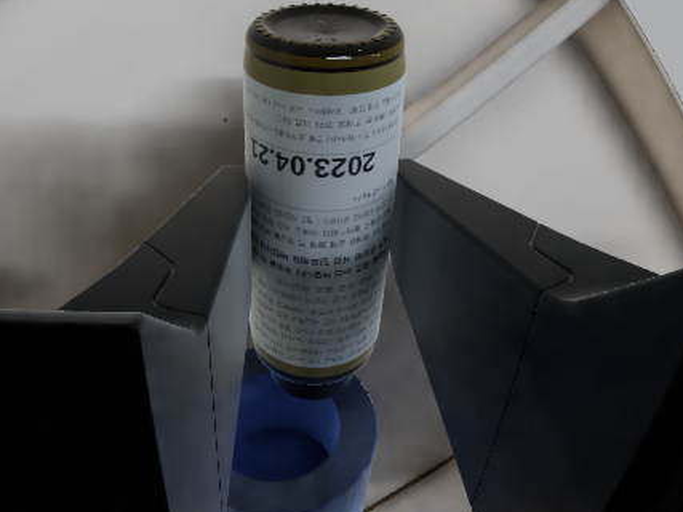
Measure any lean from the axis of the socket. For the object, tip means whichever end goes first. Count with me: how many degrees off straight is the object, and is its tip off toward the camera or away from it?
8.9 degrees, toward the camera.
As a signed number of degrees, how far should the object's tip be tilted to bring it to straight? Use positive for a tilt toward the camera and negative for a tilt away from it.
-8.9°
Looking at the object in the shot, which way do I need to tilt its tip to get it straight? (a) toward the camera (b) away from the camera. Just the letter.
b
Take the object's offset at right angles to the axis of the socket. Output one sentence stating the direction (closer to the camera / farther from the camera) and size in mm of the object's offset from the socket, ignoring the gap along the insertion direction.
The object is 10.5 mm farther from the camera.
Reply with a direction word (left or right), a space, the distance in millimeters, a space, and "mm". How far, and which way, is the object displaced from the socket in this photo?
right 7.5 mm
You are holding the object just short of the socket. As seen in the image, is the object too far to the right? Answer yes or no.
Yes
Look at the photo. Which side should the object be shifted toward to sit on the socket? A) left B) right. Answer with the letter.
A
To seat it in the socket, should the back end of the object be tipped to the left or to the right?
left
